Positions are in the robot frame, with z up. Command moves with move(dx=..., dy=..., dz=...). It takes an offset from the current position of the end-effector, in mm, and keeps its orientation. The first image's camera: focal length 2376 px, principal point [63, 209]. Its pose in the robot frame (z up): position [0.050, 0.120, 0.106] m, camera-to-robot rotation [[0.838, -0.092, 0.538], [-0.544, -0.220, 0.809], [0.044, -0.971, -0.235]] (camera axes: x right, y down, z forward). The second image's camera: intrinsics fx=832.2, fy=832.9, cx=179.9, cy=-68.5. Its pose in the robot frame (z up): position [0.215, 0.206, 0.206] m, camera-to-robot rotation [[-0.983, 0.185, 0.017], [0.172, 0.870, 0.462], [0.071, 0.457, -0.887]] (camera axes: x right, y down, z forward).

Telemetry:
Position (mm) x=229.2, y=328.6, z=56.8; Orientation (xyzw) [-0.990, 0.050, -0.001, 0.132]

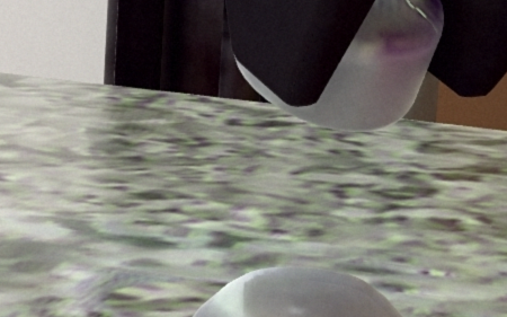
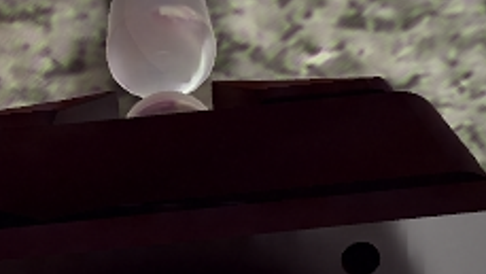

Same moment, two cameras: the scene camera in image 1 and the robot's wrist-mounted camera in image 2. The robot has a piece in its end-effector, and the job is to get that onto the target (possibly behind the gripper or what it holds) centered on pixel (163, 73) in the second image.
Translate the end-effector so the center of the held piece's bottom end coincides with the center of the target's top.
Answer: move(dx=0.1, dy=0.2, dz=-25.5)
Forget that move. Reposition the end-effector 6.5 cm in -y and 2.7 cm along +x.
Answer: move(dx=27.0, dy=-65.0, dz=0.0)
